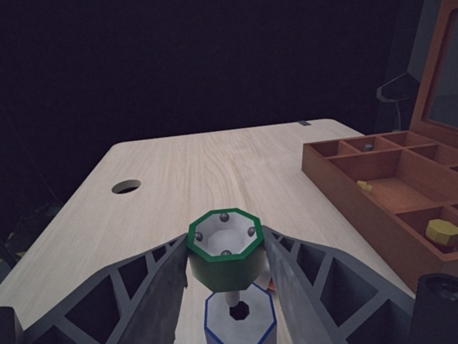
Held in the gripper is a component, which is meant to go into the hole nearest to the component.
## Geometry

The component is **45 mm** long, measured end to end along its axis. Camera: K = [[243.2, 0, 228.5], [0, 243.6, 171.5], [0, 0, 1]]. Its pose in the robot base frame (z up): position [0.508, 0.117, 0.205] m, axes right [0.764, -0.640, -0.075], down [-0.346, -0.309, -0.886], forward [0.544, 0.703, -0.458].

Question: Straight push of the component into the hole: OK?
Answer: Not yet. Shift the component 2.9 mm right and 2.0 mm farther from the camera. Then push it straight in.
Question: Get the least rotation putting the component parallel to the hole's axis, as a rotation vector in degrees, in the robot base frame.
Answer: [0, 1, 0]
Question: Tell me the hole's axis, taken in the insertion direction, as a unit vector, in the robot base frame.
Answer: [0.00, 0.00, -1.00]
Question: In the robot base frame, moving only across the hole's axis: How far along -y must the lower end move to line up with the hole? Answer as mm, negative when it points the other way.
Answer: 0.1
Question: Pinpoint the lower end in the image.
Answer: [232, 301]
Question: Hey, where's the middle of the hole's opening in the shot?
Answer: [239, 310]
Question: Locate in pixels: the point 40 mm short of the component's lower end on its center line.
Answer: [225, 240]
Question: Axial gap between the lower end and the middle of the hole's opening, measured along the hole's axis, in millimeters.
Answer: 10.3 mm
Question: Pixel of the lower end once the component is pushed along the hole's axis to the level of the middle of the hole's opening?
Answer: [234, 314]
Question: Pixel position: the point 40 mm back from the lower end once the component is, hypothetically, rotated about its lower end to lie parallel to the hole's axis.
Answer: [226, 239]
